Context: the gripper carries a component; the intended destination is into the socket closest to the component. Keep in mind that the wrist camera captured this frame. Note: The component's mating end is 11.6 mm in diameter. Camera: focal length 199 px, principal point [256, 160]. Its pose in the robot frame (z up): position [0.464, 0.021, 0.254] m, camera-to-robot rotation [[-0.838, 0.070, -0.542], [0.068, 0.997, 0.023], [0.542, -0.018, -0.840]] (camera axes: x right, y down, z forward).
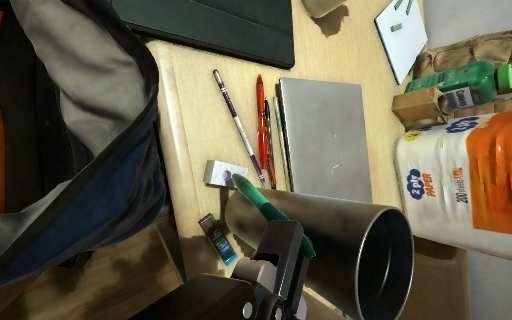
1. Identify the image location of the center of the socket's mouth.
[226, 175]

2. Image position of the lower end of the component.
[234, 175]

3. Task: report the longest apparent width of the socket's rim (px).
10 px

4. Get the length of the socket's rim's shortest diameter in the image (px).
9 px

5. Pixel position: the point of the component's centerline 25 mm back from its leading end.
[241, 182]

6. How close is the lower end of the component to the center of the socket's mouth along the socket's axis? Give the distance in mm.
Unclear at this size: about 16 to 41 mm. A closer look would help.

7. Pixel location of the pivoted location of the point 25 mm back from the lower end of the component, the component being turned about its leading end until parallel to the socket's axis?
[245, 177]

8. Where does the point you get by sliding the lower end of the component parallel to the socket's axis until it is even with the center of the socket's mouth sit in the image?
[227, 175]

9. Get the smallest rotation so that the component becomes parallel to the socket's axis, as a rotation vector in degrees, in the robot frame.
[12, -11, 0]

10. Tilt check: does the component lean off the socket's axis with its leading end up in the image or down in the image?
up

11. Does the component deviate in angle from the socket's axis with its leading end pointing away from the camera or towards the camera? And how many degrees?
away, 9 degrees

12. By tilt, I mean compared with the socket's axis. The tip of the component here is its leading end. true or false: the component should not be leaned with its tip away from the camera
true

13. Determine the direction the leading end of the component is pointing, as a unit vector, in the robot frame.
[-0.20, -0.21, -0.96]

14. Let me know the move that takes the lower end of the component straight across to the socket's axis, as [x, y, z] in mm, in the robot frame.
[0.2, 0.3, 0.0]
